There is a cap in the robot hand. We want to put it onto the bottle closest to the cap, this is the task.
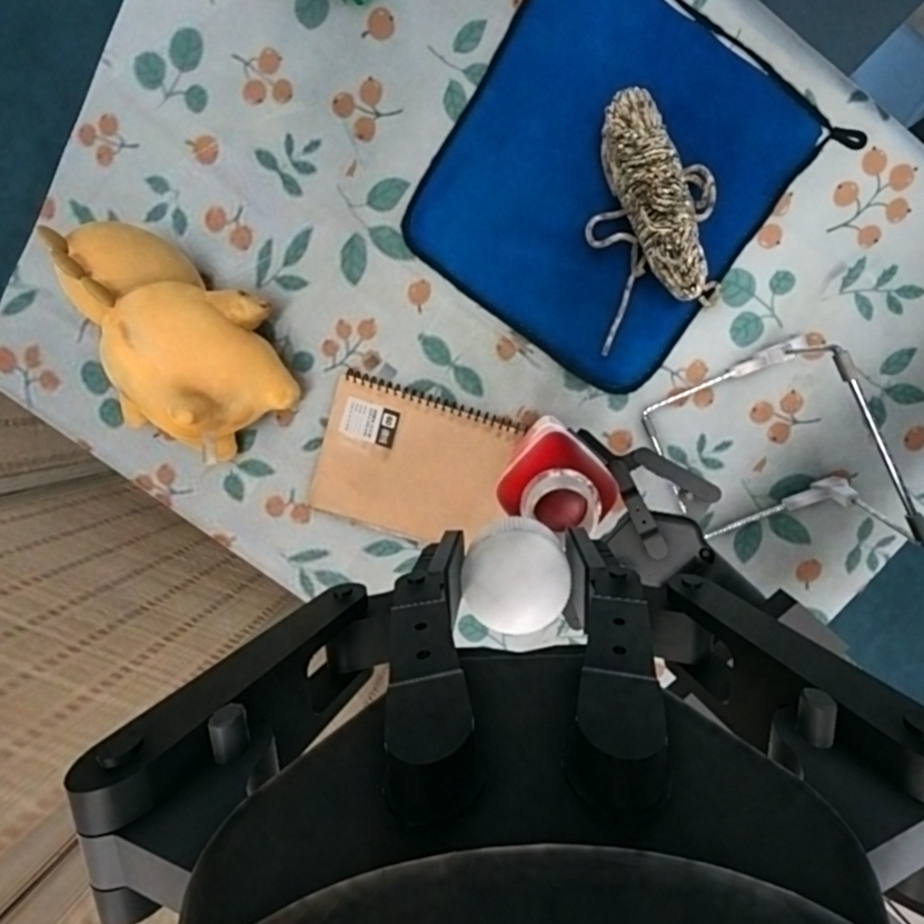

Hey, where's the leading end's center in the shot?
(515, 565)
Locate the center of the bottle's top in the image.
(562, 518)
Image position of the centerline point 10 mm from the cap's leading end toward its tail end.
(515, 575)
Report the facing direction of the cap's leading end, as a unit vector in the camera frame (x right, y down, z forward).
[0.00, -0.10, 1.00]
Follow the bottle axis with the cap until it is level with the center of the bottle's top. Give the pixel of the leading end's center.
(518, 538)
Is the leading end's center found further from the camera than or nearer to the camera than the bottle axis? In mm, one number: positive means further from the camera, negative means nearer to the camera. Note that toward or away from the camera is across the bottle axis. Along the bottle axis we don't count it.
+8.9
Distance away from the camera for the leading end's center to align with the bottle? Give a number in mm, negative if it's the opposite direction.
-8.9
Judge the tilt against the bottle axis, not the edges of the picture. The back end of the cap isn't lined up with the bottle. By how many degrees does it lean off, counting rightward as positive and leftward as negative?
+3°
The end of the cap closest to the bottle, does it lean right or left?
It leans left.
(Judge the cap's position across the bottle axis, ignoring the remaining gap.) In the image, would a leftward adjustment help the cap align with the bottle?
No
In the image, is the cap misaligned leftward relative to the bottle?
Yes
